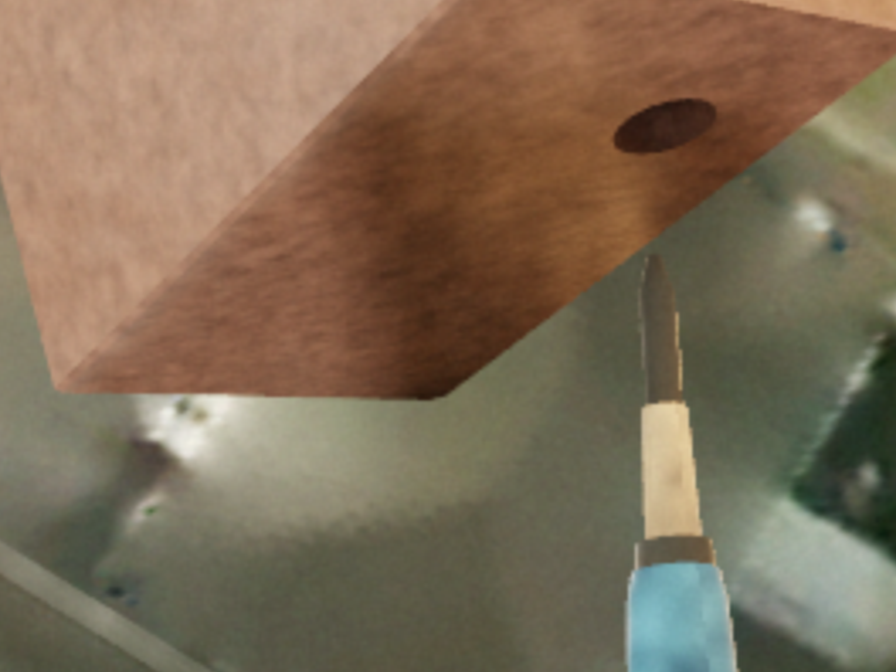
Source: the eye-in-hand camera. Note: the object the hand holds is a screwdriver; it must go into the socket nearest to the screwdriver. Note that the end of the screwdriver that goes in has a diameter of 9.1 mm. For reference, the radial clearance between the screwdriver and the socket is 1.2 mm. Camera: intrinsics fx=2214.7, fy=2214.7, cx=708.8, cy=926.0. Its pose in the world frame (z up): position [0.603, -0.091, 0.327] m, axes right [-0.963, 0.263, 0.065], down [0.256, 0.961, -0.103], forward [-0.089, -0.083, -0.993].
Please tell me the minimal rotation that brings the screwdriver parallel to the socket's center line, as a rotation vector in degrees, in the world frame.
[3, 0, 11]

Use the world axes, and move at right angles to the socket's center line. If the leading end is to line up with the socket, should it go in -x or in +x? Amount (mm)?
5.8 mm -x

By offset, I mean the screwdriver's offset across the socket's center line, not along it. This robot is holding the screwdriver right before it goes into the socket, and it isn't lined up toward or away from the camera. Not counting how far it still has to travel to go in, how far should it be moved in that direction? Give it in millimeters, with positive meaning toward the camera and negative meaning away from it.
-7.3 mm

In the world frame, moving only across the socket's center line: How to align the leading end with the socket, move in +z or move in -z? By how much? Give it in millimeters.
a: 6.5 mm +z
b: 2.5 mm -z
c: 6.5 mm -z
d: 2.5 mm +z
c
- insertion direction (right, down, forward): [-0.26, -0.96, 0.08]
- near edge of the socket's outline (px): (659, 103)
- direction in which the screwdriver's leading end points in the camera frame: [-0.07, -1.00, 0.05]
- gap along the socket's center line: 16.2 mm

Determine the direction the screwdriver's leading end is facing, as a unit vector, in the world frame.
[-0.20, -0.98, 0.05]

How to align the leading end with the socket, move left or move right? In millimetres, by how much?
4.7 mm right
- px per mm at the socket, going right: 9.4
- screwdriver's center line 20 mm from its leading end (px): (667, 447)

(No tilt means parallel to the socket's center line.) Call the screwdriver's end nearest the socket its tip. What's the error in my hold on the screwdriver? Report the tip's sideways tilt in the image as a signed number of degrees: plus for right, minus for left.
12°

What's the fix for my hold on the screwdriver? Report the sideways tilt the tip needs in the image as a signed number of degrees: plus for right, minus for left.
-12°

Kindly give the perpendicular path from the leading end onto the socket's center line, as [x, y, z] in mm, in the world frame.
[-5.8, 0.0, -6.5]
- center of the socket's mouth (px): (665, 127)
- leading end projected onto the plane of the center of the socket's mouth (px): (613, 110)
